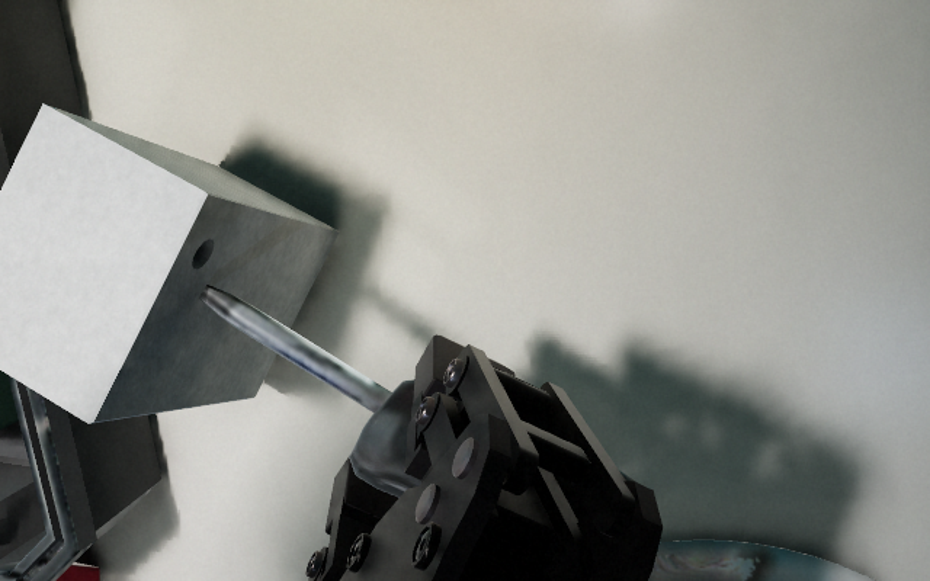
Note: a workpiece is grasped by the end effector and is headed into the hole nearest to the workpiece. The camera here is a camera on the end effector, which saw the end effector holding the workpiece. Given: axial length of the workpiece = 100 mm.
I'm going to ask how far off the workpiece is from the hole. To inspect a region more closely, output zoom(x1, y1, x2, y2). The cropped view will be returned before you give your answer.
zoom(120, 190, 350, 420)
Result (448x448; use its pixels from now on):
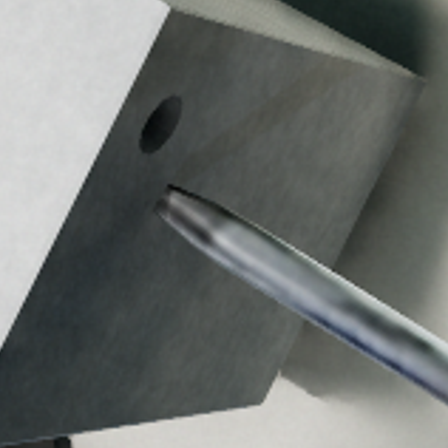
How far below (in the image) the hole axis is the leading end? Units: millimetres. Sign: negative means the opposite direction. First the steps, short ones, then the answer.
Leading end at (161, 197), hole at (161, 124)
Gap along the axis ≈ 1.1 mm
Pushed straight in, it lands at (152, 191)
Its miss has a component of 62.7 px toward the bottom of the picture
Scale that way ≈ 10.53 px/mm
Offset = 62.7 / 10.53 = 6.0 mm
Answer: 6.0
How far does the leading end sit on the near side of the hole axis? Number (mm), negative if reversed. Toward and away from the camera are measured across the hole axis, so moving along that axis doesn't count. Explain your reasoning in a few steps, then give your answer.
Leading end at (161, 197), hole at (161, 124)
Gap along the axis ≈ 1.1 mm
Pushed straight in, it lands at (152, 191)
Its miss has a component of 26.8 px to the far side
Scale that way ≈ 4.34 px/mm
Offset = 26.8 / 4.34 = 6.2 mm
Answer: -6.2
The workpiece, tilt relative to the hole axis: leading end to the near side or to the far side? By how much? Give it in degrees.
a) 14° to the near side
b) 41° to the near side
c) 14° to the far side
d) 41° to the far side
a
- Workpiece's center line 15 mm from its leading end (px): (291, 282)
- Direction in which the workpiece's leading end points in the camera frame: [-0.83, -0.55, -0.04]
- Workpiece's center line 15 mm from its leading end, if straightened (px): (289, 270)
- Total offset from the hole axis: 8.6 mm
